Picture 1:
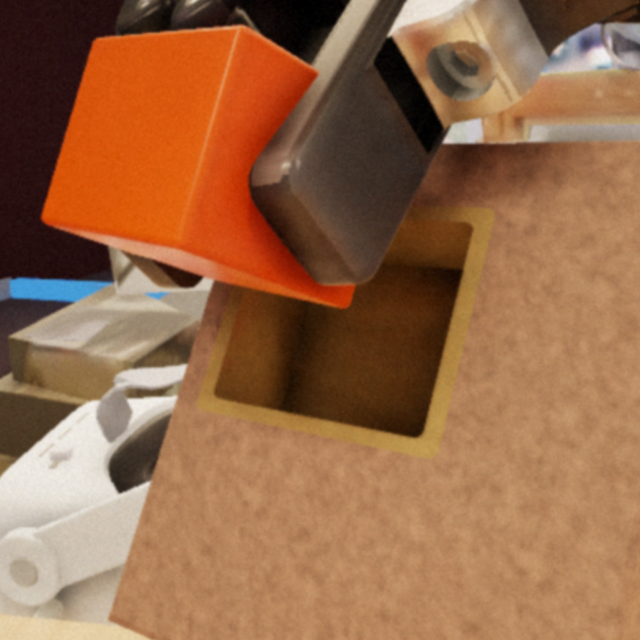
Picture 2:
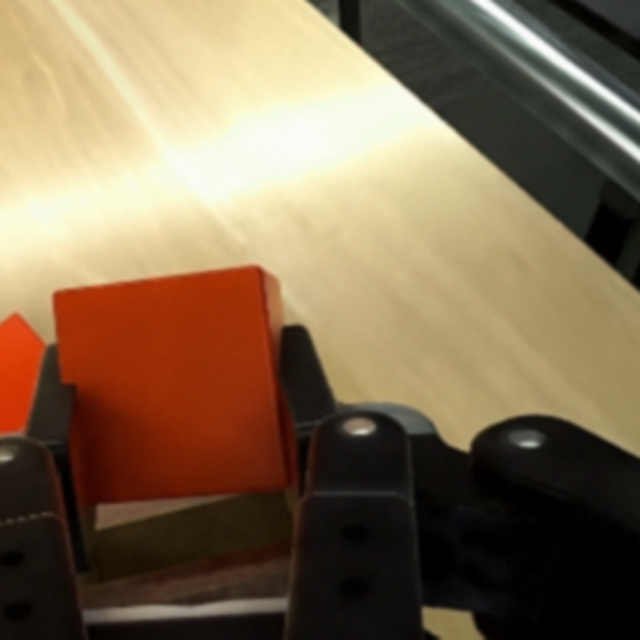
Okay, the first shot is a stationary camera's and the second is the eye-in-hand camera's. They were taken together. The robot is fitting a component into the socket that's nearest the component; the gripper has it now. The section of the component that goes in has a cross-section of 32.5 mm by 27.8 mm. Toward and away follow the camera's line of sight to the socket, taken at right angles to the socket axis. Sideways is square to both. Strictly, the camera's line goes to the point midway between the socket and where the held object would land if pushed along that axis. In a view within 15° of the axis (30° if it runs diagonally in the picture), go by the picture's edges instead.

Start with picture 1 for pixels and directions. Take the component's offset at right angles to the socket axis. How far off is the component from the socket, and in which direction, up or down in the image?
9.2 mm up
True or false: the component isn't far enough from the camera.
False
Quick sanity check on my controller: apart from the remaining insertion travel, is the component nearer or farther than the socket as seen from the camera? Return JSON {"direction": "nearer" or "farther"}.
{"direction": "farther"}
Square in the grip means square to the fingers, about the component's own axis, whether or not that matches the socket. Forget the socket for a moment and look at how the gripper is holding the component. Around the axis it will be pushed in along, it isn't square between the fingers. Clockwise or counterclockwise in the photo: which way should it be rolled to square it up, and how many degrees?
counterclockwise, 10 degrees
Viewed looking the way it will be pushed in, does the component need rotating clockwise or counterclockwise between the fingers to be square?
counterclockwise
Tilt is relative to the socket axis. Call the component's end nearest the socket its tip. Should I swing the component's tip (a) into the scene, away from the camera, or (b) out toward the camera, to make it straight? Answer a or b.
a
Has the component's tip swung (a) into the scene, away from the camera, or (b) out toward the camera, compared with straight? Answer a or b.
b
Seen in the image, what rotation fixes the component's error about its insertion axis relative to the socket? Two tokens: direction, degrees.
anticlockwise 7
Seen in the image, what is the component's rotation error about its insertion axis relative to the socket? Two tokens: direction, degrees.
clockwise 7
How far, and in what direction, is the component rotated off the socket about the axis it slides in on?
7 degrees clockwise
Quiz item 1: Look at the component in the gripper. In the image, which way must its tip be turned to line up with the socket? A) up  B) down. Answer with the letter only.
B
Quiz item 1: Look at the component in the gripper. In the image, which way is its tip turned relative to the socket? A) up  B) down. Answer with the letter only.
A
